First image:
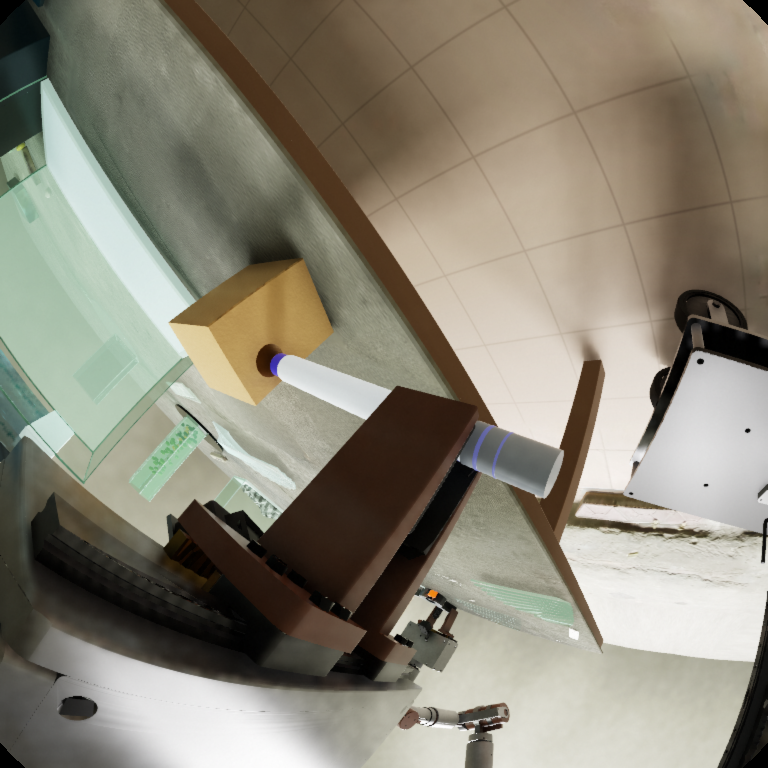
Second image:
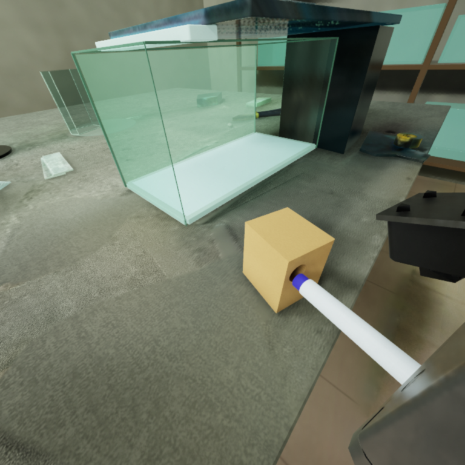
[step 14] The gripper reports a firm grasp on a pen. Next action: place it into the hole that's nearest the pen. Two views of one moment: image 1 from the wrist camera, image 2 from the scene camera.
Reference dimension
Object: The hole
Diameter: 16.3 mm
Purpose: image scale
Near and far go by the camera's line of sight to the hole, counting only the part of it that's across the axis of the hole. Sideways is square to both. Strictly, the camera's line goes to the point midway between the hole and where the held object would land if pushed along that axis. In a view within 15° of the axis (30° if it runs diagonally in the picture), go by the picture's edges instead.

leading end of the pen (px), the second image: [297, 279]
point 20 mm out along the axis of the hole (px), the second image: [318, 292]
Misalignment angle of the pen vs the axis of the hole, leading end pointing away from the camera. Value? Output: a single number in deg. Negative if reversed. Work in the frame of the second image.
6
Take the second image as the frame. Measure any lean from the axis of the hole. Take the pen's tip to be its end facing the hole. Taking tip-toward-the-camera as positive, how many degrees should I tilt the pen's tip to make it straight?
6 degrees
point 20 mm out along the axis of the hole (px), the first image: [296, 366]
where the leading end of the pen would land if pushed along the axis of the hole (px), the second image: [294, 276]
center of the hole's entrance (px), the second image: [297, 273]
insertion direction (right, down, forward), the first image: [-0.79, -0.17, 0.58]
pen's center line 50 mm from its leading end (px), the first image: [348, 393]
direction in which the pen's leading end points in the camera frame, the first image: [-0.73, -0.25, 0.63]
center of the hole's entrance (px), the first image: [270, 360]
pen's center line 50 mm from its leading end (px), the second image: [362, 334]
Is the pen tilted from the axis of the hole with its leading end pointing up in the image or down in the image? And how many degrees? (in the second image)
down, 3°
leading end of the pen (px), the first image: [279, 364]
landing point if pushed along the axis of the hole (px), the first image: [275, 363]
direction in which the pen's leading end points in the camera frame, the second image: [-0.49, -0.45, 0.75]
